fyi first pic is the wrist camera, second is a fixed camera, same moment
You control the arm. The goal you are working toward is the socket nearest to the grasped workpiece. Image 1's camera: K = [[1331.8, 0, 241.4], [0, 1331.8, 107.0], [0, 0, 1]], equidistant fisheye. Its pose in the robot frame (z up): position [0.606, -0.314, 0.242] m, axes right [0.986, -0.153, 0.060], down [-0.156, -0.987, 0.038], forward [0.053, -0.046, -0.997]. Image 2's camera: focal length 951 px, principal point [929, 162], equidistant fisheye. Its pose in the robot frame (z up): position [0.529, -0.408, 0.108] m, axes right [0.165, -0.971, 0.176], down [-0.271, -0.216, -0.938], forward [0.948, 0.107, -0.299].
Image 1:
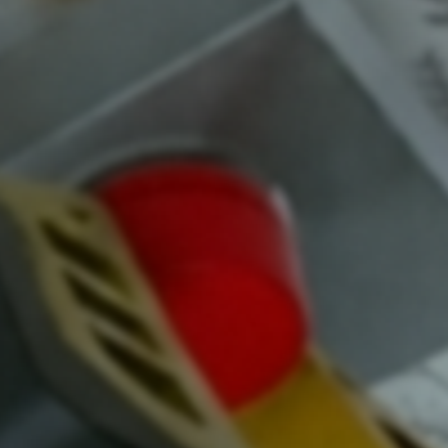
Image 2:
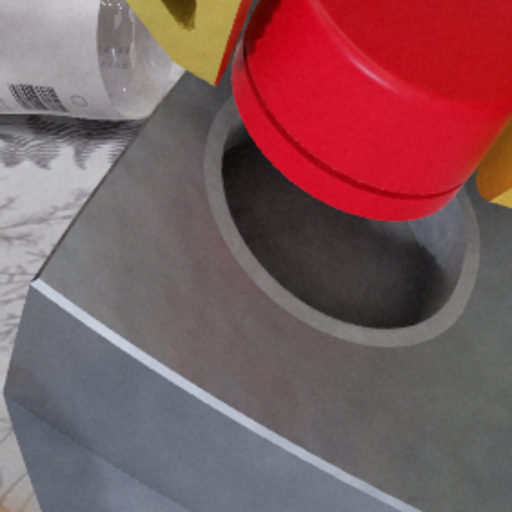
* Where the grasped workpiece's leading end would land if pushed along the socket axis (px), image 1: [165, 204]

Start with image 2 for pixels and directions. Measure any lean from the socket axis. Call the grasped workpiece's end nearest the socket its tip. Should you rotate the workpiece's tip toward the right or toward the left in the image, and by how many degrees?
Toward the left, 3°

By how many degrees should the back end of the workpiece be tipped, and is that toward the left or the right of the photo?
3°, toward the right.
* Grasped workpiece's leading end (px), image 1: [172, 252]
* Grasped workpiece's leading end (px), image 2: [354, 110]
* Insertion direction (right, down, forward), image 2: [-0.76, 0.58, 0.30]
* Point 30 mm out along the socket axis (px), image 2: [495, 22]
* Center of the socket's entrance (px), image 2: [350, 200]
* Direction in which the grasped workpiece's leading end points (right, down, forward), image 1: [-0.14, -0.62, 0.77]
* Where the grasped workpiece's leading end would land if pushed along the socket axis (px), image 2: [320, 156]
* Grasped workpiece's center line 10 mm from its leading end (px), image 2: [395, 45]

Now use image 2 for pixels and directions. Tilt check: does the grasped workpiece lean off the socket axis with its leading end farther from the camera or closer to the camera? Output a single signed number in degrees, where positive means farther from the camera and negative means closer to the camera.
-1

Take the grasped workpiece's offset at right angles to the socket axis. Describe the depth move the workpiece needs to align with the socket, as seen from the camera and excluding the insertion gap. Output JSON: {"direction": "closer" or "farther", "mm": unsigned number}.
{"direction": "closer", "mm": 2}

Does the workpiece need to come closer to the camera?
Yes.
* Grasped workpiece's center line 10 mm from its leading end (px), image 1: [180, 311]
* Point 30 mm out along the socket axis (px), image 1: [198, 421]
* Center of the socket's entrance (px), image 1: [170, 236]

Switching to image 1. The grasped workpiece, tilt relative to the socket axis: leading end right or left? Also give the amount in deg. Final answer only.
0 degrees
